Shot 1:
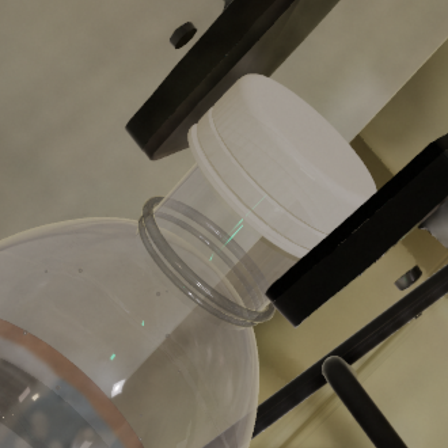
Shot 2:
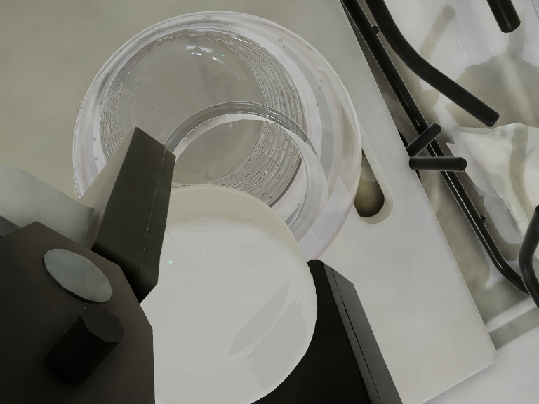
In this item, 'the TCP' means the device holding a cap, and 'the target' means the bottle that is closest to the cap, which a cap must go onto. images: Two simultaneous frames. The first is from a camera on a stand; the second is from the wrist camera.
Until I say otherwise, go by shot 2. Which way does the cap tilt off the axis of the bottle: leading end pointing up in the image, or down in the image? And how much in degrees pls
3° up
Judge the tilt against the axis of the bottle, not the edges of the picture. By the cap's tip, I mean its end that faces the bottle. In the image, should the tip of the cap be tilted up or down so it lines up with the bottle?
down
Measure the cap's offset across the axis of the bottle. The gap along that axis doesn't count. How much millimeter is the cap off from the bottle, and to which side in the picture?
6.9 mm to the left
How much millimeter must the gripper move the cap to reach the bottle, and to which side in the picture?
6.9 mm to the right
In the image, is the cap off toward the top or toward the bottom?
Bottom
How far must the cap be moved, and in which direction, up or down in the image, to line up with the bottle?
10.0 mm up
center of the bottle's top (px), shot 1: (213, 253)
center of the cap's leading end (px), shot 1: (259, 192)
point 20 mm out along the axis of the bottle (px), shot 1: (293, 167)
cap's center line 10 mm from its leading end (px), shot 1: (303, 146)
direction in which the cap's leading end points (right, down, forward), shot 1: [-0.66, 0.66, 0.35]
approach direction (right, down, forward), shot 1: [-0.65, 0.70, 0.30]
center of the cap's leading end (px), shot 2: (203, 281)
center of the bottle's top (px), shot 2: (238, 189)
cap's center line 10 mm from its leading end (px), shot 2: (208, 312)
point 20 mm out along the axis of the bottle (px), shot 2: (255, 217)
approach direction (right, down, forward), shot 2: [-0.16, -0.21, 0.96]
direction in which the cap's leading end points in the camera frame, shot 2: [-0.16, -0.27, 0.95]
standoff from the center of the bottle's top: 16.3 mm
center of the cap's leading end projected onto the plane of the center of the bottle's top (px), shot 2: (197, 249)
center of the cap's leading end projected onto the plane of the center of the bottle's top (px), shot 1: (190, 266)
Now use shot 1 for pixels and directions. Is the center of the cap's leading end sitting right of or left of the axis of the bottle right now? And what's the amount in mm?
1.3 mm left
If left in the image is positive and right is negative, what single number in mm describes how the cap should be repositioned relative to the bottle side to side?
-1.3 mm
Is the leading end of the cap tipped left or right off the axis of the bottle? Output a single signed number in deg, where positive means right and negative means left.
-1
